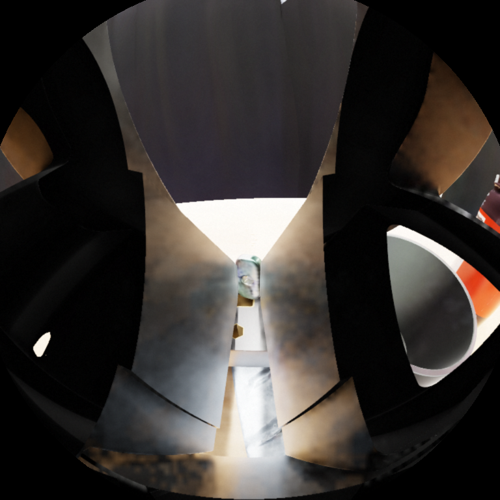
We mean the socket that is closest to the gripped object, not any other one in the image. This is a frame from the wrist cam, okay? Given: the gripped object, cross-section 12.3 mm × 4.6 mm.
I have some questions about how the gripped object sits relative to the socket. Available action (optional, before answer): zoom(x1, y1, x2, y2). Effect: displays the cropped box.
zoom(190, 240, 290, 340)
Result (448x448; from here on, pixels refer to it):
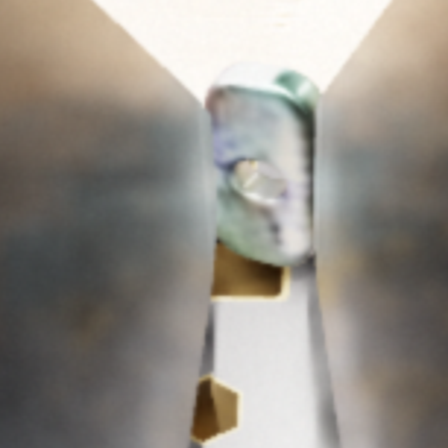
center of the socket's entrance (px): (218, 269)
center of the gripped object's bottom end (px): (268, 251)
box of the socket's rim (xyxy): [150, 242, 283, 297]
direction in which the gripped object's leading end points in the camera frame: [0.02, 0.86, 0.51]
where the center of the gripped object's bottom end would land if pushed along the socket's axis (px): (269, 261)
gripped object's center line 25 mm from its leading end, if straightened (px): (258, 100)

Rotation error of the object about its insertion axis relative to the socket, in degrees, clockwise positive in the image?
+19

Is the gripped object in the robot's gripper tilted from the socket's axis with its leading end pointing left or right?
left

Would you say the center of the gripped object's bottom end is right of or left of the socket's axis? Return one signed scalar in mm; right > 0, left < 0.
6

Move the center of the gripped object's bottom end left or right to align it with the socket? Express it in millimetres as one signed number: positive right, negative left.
-6

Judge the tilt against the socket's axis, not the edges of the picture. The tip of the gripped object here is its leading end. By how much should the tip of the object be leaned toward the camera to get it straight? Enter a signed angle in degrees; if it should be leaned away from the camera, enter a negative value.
-8°

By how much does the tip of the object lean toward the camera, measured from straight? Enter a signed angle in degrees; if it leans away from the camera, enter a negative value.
8°
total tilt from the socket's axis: 9°
